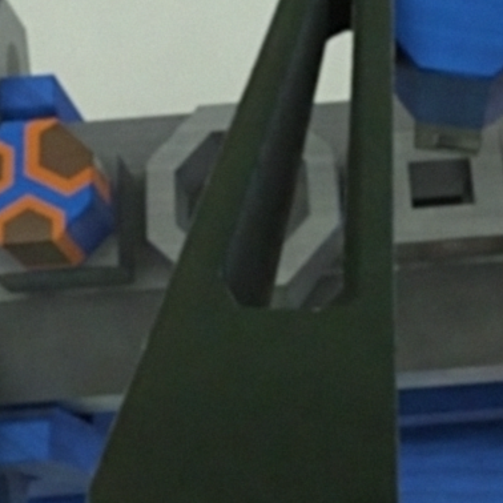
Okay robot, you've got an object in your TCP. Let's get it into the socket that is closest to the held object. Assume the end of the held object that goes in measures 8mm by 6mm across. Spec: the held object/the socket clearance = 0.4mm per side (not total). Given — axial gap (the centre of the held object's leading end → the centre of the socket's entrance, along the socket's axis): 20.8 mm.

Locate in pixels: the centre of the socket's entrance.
(440, 182)
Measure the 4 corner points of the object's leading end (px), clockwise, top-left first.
(419, 102), (484, 111), (479, 158), (413, 149)
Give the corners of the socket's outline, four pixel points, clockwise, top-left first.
(406, 161), (470, 156), (476, 204), (411, 209)
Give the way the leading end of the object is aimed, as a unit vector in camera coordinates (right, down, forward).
[0.05, 0.38, 0.93]
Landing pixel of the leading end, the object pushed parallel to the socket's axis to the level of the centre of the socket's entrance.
(441, 177)
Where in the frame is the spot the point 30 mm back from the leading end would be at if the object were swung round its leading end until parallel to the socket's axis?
(463, 37)
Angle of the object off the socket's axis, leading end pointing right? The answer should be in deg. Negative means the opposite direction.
0.7
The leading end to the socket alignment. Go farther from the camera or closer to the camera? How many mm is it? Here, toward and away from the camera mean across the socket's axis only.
Closer, 0.7 mm
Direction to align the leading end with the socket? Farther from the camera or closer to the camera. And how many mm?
Closer, 0.7 mm
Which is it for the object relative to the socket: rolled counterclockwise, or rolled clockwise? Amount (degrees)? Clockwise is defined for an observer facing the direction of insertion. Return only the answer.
Clockwise, 13.0°
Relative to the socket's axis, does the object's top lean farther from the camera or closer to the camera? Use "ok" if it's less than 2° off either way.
ok
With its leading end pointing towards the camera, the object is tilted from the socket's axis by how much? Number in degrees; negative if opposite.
-0.8
